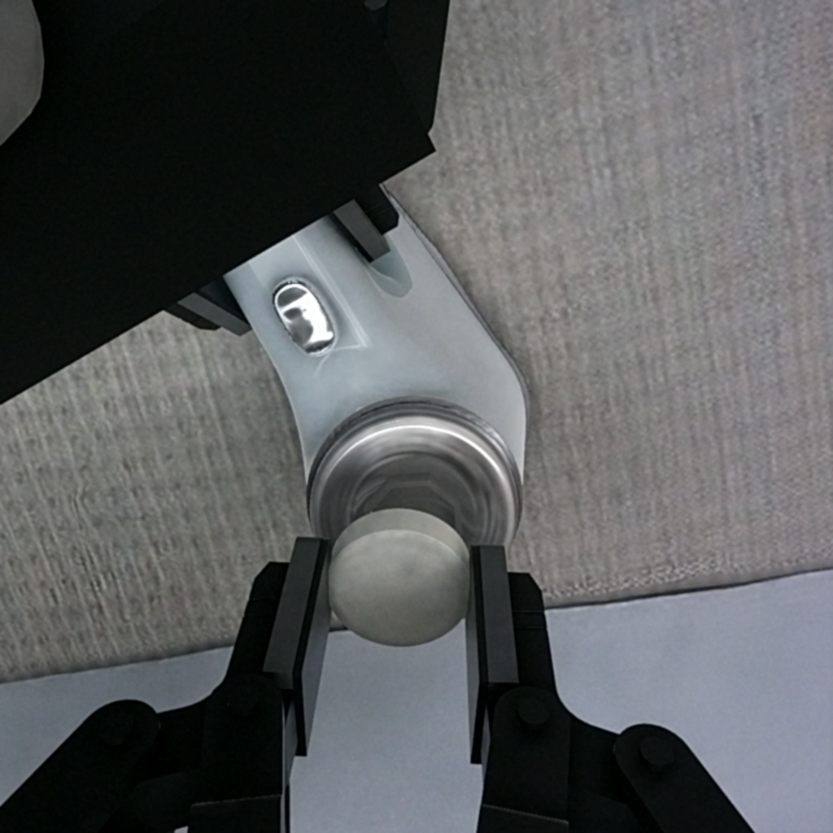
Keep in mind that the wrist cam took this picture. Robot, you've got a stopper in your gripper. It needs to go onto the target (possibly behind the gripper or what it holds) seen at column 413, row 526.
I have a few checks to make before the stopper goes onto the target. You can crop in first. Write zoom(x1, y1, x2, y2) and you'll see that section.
zoom(300, 450, 520, 670)
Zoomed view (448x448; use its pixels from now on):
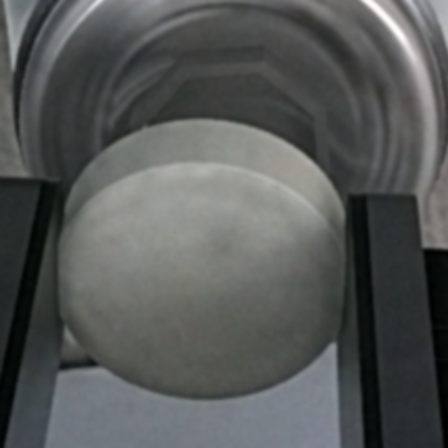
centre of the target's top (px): [231, 155]
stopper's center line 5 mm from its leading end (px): [202, 269]
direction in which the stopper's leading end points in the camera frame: [0.03, -0.45, 0.89]
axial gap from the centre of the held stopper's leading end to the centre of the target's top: 22.5 mm
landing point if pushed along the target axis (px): [210, 155]
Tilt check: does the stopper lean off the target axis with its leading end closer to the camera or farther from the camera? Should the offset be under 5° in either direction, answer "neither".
closer
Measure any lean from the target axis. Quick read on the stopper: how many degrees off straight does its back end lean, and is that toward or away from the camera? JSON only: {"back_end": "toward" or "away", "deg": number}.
{"back_end": "away", "deg": 11}
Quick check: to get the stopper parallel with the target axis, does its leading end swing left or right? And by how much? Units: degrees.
left, 1°
